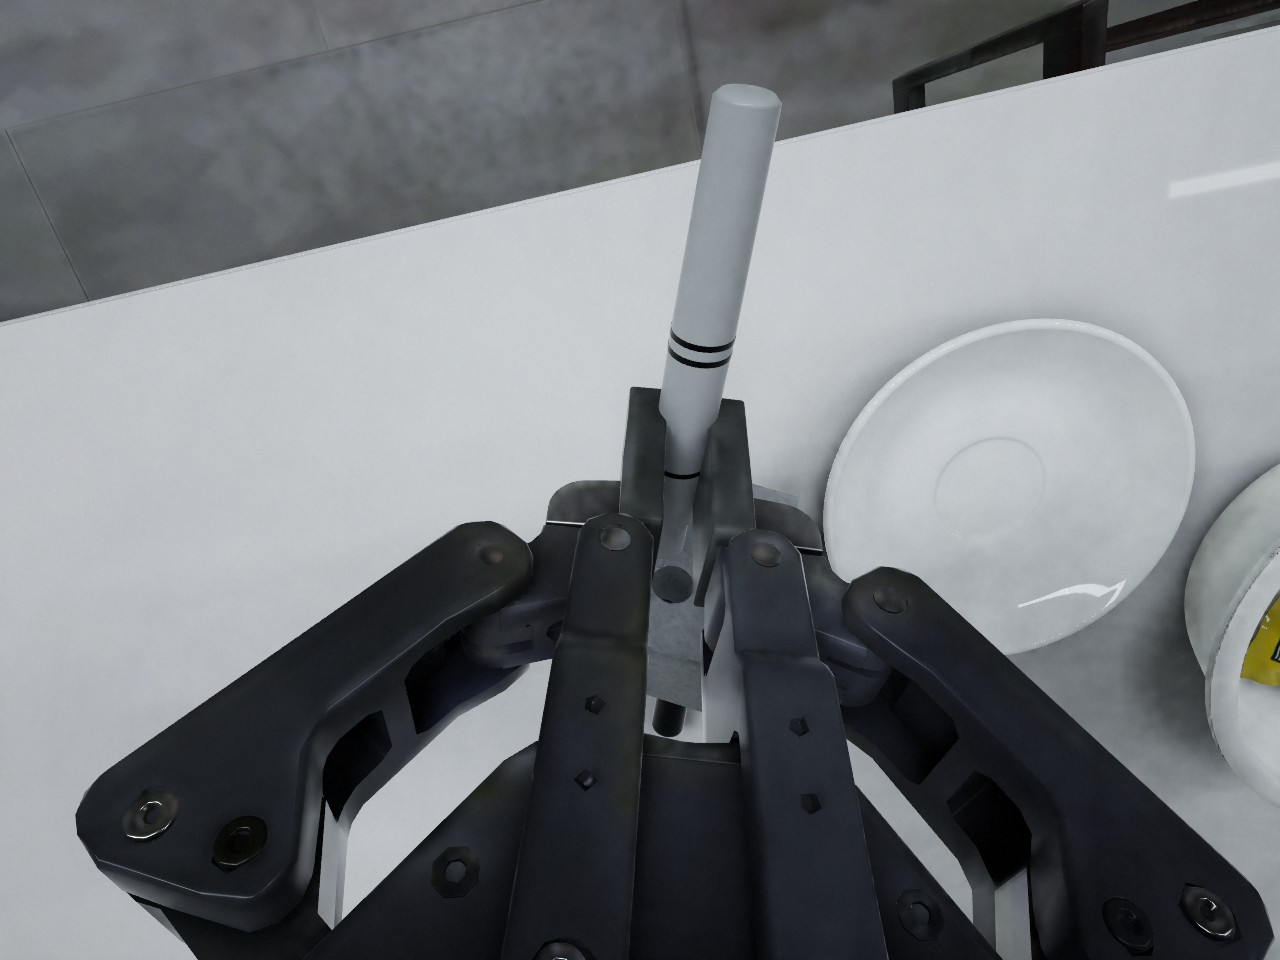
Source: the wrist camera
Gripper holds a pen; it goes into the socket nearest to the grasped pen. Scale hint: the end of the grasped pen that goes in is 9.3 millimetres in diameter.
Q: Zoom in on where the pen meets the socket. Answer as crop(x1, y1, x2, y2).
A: crop(560, 450, 750, 640)
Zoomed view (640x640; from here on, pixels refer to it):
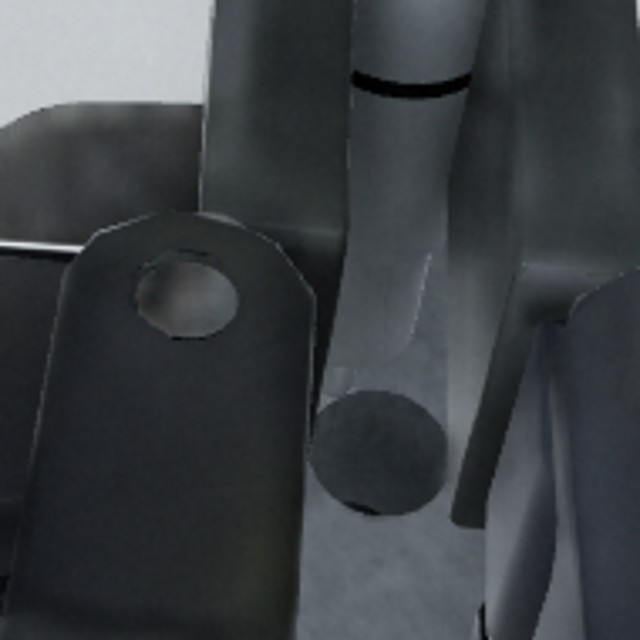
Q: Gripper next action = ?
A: Swing the pen's back end 4 deg right and 10 deg towards the camera, pivoting on its leading end. Shift the pen 4 mm right. Then push it straight in.
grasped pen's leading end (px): (332, 391)
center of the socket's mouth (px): (379, 452)
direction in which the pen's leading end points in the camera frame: [-0.10, 0.74, 0.66]
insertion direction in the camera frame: [-0.13, 0.60, 0.79]
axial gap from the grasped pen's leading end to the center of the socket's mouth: 6 mm
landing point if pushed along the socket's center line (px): (319, 435)
